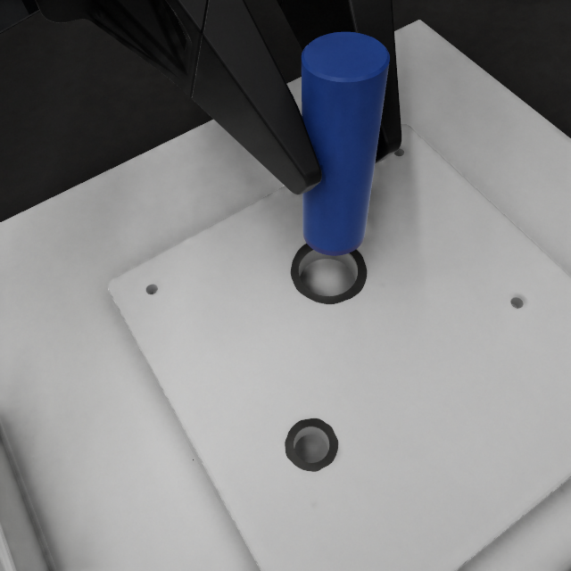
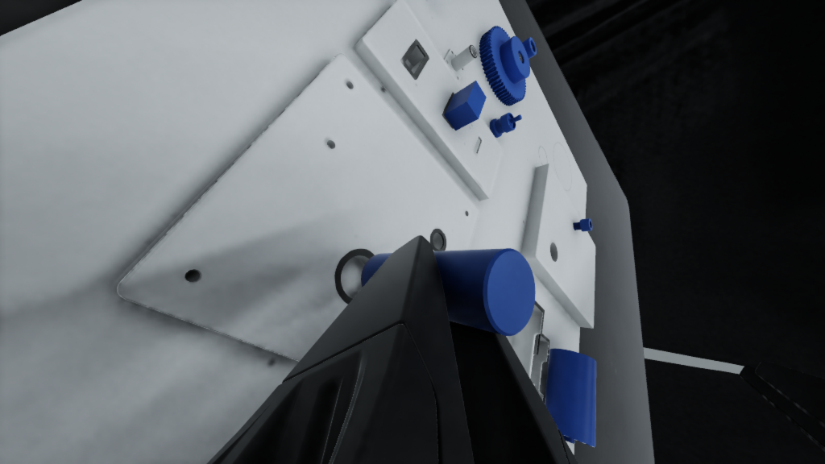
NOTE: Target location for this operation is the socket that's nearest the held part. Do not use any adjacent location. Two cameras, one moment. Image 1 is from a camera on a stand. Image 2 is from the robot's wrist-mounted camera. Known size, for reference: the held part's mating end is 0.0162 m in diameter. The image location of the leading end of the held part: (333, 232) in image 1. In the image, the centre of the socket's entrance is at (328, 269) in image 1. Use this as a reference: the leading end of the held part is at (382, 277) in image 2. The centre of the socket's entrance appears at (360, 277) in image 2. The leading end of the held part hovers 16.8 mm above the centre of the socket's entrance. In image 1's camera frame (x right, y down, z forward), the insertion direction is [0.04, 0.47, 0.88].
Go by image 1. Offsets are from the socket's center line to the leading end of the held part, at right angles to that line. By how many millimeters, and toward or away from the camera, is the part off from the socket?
1.7 mm away from the camera.

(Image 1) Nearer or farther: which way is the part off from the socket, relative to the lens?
Farther

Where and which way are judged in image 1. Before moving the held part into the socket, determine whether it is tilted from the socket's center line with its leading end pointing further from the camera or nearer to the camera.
Nearer

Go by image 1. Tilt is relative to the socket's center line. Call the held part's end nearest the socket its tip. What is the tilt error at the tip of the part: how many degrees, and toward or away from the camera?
7° toward the camera

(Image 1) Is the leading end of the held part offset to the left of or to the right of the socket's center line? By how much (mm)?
0.7 mm right

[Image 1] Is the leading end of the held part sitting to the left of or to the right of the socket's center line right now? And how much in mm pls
0.7 mm right
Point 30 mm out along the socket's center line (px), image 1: (332, 207)
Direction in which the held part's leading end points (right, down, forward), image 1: [0.03, 0.58, 0.82]
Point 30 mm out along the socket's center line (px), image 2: (412, 277)
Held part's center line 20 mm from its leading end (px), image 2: (417, 280)
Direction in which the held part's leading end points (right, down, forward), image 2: [-0.59, 0.09, 0.81]
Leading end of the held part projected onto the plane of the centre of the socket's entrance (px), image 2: (356, 277)
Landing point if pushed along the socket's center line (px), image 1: (331, 265)

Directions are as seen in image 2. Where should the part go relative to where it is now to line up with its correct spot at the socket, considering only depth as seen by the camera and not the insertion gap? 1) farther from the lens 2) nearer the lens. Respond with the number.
1

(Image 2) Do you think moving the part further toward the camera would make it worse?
Yes
